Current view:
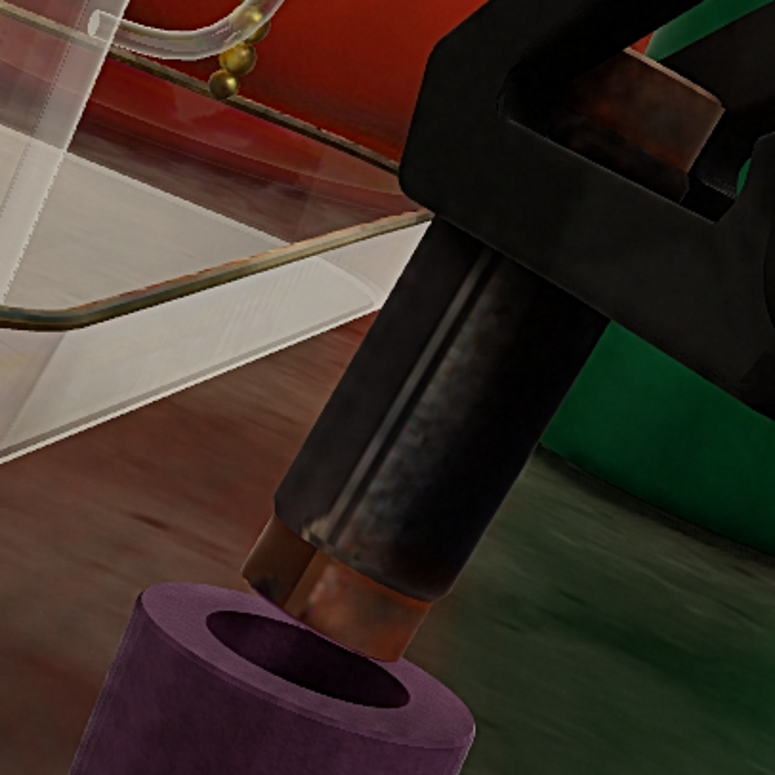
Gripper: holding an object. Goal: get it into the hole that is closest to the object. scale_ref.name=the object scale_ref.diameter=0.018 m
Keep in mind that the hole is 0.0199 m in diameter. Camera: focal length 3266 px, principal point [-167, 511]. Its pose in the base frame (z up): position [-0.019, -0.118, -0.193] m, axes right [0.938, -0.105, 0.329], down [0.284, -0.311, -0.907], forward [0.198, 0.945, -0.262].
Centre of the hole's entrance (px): [307, 658]
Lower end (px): [316, 619]
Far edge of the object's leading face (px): [321, 606]
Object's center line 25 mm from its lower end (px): [455, 381]
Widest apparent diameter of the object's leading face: 182 px
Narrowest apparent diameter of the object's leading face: 28 px
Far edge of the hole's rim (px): [317, 633]
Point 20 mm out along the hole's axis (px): [389, 459]
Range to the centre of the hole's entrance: 30.2 cm
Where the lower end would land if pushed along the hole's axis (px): [302, 655]
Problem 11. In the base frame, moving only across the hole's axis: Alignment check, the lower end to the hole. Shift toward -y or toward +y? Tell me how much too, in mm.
-y, 0.4 mm
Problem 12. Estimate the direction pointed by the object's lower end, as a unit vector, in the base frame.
[-0.16, -0.03, -0.99]
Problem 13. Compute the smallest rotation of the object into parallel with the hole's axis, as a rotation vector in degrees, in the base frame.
[2, -9, 0]
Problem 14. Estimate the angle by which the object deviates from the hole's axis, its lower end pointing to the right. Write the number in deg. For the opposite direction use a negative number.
-7.8
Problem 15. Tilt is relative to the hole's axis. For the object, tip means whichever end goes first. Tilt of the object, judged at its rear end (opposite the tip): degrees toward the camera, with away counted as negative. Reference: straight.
-4.9°
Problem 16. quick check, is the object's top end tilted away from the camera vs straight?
yes
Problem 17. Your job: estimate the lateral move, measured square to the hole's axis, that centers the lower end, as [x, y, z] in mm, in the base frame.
[0.5, -0.4, 0.0]
